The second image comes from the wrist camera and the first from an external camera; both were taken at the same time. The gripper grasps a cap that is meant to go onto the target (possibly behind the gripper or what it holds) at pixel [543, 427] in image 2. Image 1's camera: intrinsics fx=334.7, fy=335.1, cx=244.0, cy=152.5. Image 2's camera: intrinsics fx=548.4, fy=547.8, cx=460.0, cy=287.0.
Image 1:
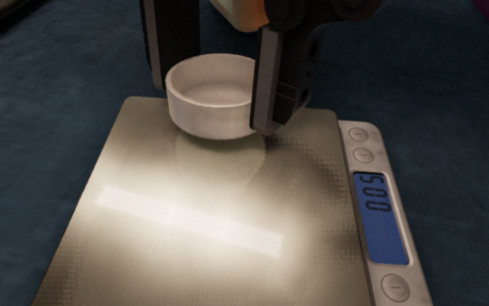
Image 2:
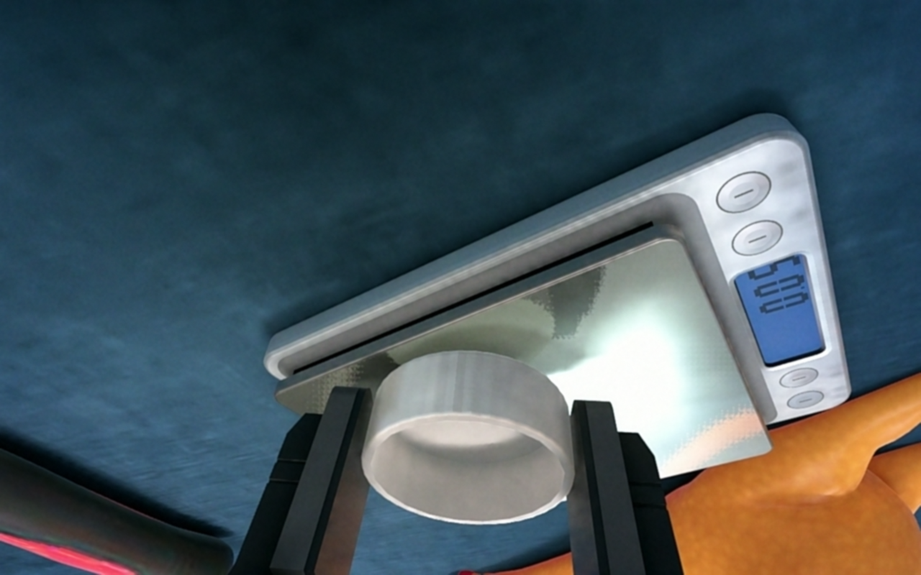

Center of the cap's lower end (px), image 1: [220, 110]
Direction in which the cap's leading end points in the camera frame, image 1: [-0.03, 0.75, 0.66]
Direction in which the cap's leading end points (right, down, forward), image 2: [0.07, -0.67, 0.74]
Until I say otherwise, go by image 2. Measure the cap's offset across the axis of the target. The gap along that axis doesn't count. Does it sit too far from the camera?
No.
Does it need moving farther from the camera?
Yes.
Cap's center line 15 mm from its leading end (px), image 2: [466, 474]
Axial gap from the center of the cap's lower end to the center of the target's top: 9.4 mm
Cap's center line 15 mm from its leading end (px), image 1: [219, 77]
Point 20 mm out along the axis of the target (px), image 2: [553, 504]
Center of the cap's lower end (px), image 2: [471, 409]
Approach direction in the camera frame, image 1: [-0.04, 0.66, 0.75]
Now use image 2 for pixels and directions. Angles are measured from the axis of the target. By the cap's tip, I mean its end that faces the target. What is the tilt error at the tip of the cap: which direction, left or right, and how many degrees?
Right, 4°
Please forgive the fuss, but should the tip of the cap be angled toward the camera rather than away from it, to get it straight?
Yes
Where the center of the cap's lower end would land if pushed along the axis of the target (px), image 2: [470, 372]
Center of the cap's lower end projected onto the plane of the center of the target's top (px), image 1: [220, 127]
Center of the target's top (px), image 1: [219, 188]
